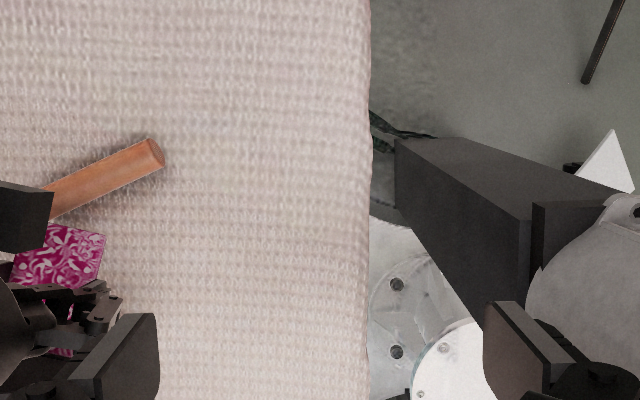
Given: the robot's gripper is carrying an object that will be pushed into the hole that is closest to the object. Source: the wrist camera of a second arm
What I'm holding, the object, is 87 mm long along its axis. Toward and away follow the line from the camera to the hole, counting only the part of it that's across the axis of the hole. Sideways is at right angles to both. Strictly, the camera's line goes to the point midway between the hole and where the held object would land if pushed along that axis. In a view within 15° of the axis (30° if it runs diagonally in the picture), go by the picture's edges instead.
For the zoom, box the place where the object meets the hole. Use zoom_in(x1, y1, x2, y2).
zoom_in(0, 160, 240, 400)
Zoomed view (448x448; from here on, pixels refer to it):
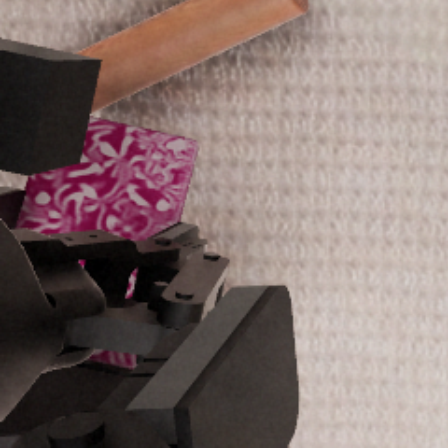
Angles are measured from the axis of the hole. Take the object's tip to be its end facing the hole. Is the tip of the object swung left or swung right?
It's swung left.
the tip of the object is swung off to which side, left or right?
left
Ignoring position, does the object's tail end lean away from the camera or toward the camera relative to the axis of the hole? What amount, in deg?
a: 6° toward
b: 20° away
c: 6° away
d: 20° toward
b
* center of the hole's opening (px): (62, 360)
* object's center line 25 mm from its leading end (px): (81, 287)
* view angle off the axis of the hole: 60°
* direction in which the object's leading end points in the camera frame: [-0.19, 0.97, -0.16]
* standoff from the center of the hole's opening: 2.0 mm
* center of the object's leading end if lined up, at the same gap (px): (62, 355)
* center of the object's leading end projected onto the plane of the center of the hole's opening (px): (62, 361)
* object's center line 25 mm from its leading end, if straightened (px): (73, 294)
